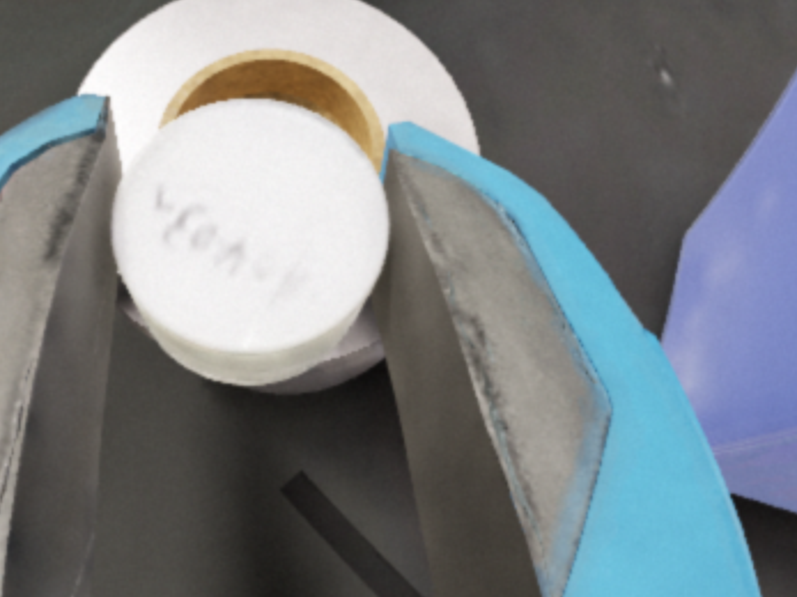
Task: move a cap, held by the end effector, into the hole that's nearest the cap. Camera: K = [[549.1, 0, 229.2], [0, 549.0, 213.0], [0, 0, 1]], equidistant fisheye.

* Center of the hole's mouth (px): [270, 144]
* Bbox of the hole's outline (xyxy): [168, 59, 372, 244]
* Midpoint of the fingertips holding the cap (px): [250, 161]
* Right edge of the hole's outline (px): [372, 147]
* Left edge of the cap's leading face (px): [134, 264]
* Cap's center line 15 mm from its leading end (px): [249, 235]
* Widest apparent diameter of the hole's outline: 204 px
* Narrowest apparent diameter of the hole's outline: 184 px
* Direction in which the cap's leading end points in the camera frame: [0.03, 0.42, 0.91]
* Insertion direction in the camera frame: [0.05, 0.32, 0.95]
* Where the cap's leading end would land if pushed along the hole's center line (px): [249, 275]
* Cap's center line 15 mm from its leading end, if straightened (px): [248, 245]

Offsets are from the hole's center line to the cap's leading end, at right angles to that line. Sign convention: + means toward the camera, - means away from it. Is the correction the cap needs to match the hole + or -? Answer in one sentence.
The correction is -.

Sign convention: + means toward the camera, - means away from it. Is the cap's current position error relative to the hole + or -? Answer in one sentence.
The error is +.

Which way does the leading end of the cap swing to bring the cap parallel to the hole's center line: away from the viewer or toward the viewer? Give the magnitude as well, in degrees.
6° away

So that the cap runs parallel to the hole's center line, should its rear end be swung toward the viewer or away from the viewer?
Toward

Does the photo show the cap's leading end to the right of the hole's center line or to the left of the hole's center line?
Left

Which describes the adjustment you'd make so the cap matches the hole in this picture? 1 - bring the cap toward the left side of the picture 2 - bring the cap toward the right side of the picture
2
